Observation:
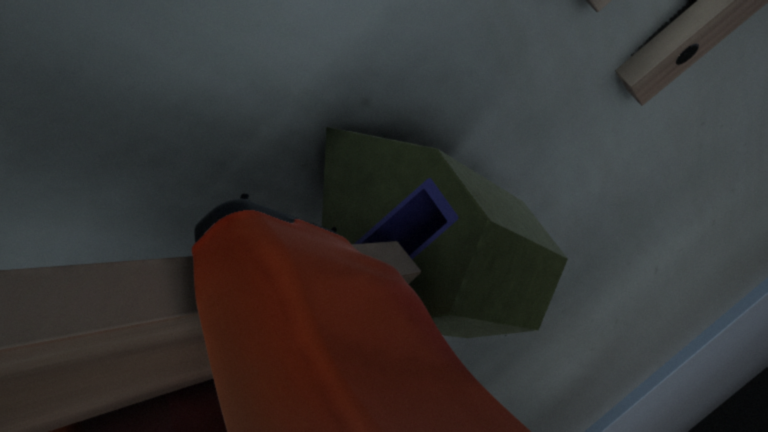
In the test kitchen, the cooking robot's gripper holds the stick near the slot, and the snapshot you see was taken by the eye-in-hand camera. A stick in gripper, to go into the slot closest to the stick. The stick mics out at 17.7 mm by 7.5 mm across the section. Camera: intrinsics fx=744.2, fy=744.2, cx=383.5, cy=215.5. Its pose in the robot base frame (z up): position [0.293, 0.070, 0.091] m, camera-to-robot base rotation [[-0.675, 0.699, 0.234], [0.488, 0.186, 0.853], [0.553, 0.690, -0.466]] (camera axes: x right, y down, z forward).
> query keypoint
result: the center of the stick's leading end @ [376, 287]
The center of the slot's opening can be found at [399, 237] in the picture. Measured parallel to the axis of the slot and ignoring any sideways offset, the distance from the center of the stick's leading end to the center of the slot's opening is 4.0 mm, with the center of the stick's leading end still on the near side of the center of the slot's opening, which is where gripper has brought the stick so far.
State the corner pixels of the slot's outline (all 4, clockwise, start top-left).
[352, 250], [424, 188], [448, 222], [374, 285]
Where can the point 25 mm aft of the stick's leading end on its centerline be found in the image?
[307, 301]
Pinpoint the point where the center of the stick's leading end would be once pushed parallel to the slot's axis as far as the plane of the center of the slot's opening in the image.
[387, 289]
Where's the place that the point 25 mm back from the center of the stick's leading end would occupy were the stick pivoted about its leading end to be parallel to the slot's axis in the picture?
[295, 270]
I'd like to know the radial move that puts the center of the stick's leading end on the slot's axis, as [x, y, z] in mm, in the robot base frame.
[-8.1, 0.0, -5.9]
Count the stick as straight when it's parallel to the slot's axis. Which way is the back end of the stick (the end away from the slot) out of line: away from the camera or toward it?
Toward it
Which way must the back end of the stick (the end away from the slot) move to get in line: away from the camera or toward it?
Away from the camera
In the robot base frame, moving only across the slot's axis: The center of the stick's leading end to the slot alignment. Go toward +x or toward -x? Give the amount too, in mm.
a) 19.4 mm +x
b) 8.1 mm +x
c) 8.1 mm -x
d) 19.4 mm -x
c
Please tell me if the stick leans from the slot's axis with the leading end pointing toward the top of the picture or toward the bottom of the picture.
up
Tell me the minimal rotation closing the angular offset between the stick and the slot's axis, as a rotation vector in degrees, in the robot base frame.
[12, 0, -3]
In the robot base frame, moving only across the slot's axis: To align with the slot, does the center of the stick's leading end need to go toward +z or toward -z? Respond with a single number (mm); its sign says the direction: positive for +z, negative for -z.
-5.9
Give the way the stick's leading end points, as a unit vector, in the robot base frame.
[-0.06, 0.98, -0.20]
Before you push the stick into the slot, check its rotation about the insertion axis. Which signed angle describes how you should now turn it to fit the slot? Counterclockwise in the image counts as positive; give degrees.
-2°
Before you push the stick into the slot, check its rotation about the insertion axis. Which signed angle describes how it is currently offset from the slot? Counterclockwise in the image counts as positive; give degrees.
+2°
